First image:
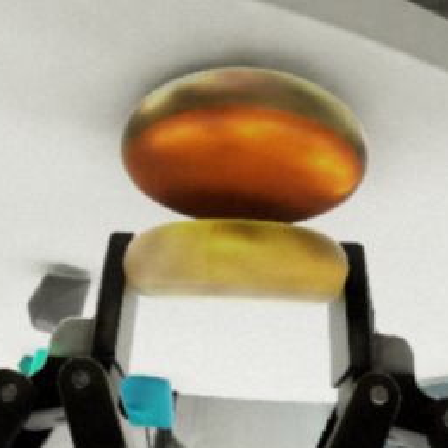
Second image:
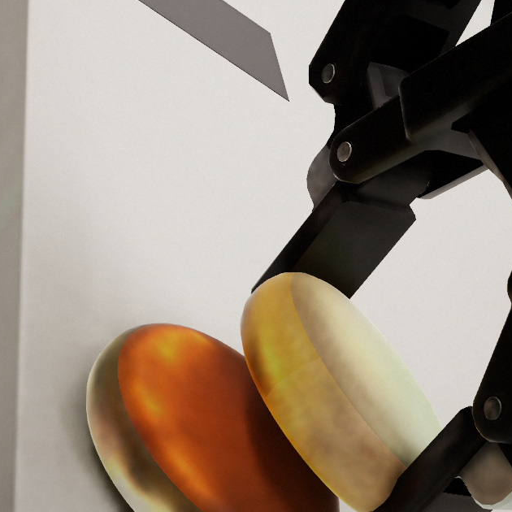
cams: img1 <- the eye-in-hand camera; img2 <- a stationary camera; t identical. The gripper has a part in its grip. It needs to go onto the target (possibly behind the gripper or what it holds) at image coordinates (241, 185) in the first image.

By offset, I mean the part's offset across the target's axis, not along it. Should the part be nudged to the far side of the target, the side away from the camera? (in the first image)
No
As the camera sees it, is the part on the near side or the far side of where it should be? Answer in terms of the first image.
the far side
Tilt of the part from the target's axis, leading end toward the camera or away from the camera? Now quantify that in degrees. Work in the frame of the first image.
toward, 12.2 deg
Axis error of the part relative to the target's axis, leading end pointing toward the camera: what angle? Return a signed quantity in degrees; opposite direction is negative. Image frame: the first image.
+12.2
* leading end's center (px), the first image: (239, 236)
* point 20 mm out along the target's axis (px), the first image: (238, 257)
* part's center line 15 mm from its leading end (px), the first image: (237, 288)
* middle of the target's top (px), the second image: (240, 430)
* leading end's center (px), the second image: (314, 421)
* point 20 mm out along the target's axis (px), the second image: (301, 370)
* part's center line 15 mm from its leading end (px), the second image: (368, 382)
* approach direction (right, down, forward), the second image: [-0.62, 0.67, 0.40]
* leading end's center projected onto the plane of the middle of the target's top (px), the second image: (293, 441)
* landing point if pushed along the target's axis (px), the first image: (240, 213)
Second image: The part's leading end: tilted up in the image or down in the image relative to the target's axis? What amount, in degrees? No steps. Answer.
up, 7.0 deg
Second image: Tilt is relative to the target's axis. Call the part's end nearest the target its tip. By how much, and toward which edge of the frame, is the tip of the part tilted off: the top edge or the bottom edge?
7.0° toward the top edge
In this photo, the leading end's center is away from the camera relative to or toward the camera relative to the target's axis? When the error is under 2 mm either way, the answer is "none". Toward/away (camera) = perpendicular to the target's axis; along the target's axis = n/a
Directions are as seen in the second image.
away
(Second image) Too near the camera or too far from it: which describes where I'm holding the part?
Too far from it.
